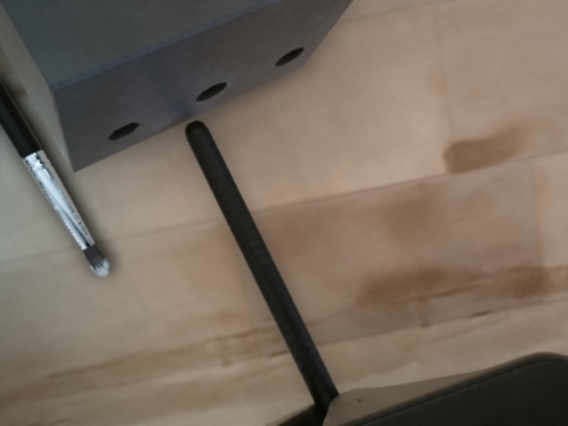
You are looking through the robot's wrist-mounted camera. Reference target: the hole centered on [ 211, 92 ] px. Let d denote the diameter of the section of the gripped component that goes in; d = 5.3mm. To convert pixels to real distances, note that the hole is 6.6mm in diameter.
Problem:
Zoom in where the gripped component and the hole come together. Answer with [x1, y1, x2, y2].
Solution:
[70, 30, 290, 250]
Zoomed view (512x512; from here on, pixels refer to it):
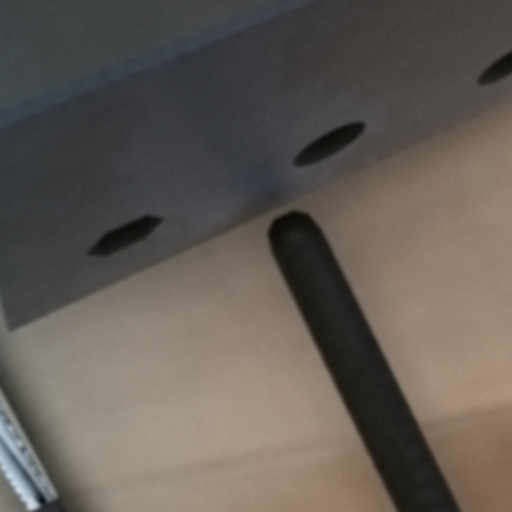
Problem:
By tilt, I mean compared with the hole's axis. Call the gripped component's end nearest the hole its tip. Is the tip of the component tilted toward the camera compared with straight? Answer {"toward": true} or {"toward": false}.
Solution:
{"toward": true}
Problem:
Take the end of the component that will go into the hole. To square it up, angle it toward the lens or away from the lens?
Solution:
Away from the lens
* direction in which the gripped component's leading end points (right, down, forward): [-0.41, -0.88, -0.24]
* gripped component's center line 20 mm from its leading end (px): [386, 422]
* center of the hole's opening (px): [329, 144]
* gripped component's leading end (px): [283, 214]
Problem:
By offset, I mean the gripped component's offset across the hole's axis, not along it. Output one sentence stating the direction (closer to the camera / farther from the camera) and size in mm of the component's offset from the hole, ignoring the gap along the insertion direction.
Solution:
The component is 6.2 mm farther from the camera.
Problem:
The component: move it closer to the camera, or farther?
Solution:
Closer
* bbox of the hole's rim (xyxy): [293, 121, 365, 166]
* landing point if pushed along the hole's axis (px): [273, 198]
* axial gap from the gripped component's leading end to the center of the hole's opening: 0.16 cm
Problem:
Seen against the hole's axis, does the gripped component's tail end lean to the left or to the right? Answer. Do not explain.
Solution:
left
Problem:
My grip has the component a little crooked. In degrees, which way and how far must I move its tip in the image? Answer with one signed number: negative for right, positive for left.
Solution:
4°
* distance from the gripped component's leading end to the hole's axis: 0.87 cm
